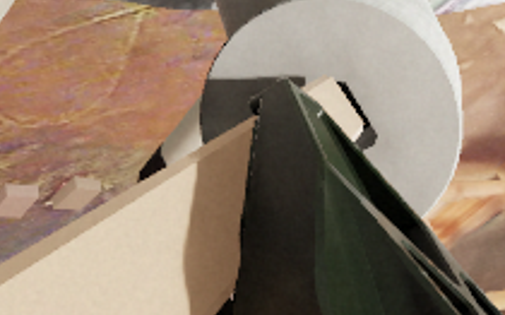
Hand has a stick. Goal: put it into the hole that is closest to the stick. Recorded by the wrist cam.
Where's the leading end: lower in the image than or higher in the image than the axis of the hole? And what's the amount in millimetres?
higher, 2.0 mm
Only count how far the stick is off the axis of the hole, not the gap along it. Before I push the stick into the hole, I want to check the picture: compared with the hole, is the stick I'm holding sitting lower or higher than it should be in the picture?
higher
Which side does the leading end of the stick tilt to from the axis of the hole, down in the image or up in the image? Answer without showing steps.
down
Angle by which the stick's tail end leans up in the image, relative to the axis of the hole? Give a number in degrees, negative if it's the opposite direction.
2
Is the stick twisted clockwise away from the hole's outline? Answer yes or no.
No
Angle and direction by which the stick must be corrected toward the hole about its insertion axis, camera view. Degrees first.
4° clockwise
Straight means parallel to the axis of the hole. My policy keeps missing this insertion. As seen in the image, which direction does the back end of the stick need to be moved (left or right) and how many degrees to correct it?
Right, 2 degrees
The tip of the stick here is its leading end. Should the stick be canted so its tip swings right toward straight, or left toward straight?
Left
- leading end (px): (313, 123)
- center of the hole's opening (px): (322, 131)
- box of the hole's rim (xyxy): [266, 76, 381, 182]
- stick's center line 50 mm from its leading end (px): (182, 232)
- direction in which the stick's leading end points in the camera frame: [0.34, -0.26, 0.90]
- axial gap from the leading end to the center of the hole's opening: 2.5 mm
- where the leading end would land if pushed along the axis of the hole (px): (316, 119)
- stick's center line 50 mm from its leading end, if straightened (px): (203, 255)
